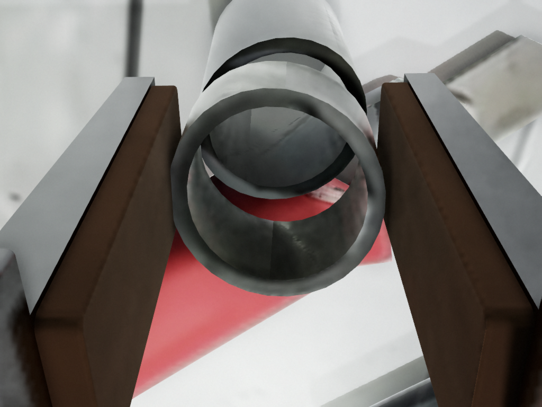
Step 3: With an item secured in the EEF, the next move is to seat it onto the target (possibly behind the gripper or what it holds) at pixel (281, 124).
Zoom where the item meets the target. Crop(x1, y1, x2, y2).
crop(140, 0, 430, 290)
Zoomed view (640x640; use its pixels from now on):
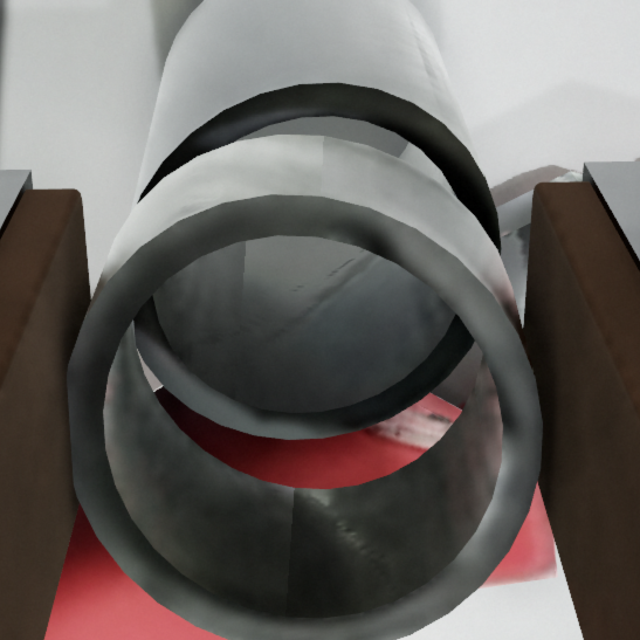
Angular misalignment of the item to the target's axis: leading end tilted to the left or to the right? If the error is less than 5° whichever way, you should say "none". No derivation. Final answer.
none
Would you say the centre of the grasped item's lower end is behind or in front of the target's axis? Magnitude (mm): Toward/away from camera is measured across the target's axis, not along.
behind, 1.8 mm
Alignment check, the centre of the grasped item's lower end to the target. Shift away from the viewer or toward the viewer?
toward
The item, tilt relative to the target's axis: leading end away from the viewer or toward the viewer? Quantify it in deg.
away, 8°
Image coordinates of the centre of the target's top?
[311, 274]
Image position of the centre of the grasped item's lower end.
[307, 330]
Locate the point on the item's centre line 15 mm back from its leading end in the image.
[306, 410]
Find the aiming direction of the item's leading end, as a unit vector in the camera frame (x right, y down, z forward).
[0.02, -0.36, 0.93]
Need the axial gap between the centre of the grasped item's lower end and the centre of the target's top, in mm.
4.6 mm
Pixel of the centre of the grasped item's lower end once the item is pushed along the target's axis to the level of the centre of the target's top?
[303, 302]
